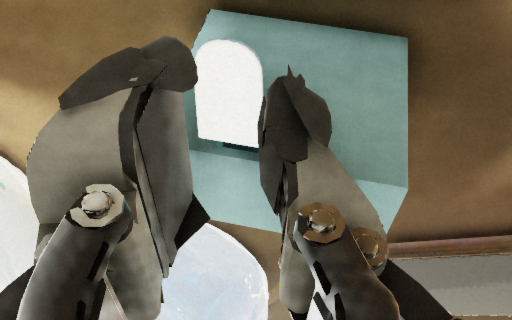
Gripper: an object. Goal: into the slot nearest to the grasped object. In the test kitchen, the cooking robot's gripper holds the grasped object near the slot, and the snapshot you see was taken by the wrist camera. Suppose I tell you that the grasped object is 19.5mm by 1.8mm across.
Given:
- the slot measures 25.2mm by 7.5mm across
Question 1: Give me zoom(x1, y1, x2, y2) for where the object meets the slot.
zoom(120, 0, 350, 230)
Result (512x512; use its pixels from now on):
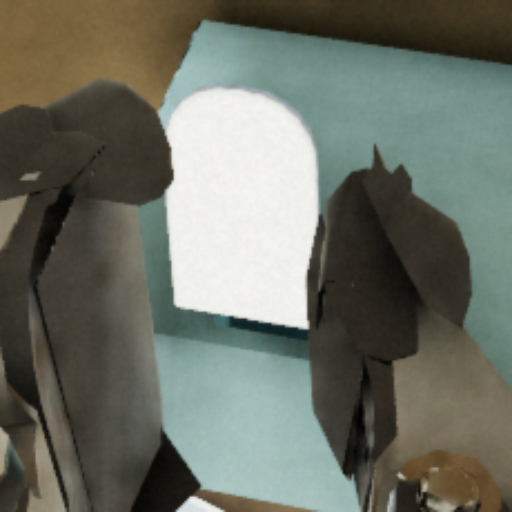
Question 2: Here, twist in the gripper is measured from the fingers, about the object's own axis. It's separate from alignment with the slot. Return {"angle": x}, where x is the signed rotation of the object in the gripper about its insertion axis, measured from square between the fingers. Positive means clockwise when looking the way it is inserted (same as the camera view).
{"angle": 13}
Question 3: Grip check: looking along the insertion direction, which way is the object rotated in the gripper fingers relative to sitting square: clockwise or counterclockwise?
Clockwise
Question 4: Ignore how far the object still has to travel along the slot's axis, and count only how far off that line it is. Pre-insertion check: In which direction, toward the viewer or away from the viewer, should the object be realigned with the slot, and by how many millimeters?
Away from the viewer, 0.7 mm
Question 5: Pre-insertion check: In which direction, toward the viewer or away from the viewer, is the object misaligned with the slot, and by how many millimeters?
Toward the viewer, 0.7 mm
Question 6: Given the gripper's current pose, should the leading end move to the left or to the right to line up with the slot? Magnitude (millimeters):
Right, 8.5 mm
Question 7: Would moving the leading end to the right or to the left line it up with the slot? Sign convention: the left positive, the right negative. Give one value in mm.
-8.5
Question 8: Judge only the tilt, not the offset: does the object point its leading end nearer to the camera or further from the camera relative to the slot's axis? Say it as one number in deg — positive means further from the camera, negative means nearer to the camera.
-1
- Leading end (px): [245, 314]
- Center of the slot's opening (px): [307, 319]
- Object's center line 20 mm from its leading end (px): [242, 204]
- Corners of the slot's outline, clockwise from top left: [225, 285], [401, 315], [393, 355], [212, 324]
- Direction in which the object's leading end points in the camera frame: [-0.03, 0.64, 0.77]
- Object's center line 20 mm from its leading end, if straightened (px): [243, 206]
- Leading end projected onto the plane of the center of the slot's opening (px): [245, 322]
